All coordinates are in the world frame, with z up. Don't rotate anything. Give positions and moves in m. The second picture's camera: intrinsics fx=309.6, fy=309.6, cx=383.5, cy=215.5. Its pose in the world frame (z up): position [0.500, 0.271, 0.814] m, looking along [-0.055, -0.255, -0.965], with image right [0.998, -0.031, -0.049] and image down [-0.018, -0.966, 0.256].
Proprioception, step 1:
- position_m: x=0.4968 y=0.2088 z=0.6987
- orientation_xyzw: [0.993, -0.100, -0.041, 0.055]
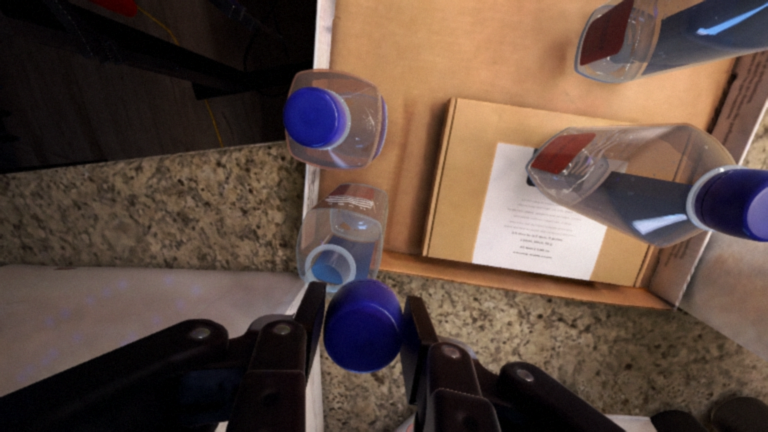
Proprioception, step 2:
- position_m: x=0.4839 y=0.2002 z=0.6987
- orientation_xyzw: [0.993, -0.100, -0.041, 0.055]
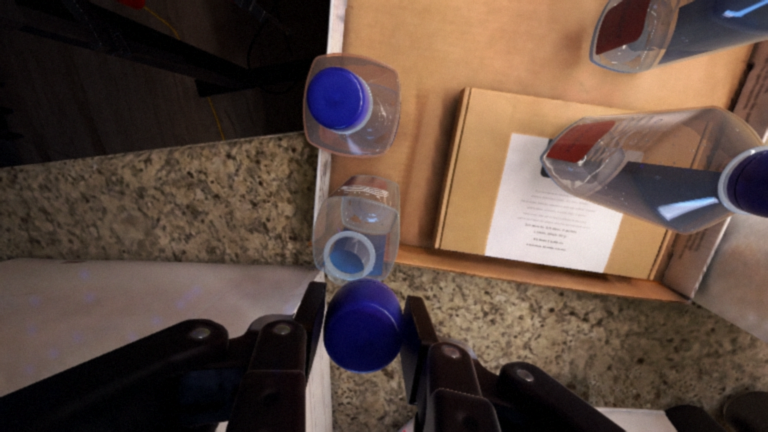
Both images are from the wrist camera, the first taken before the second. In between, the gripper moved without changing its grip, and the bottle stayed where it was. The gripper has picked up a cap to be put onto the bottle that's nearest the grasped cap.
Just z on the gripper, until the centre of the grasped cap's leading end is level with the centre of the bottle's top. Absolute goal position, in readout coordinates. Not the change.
x=0.4839 y=0.2002 z=0.6524
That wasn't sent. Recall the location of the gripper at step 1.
x=0.4968 y=0.2088 z=0.6987
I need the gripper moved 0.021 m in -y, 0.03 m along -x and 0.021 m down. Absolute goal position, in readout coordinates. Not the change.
x=0.4539 y=0.1792 z=0.6777
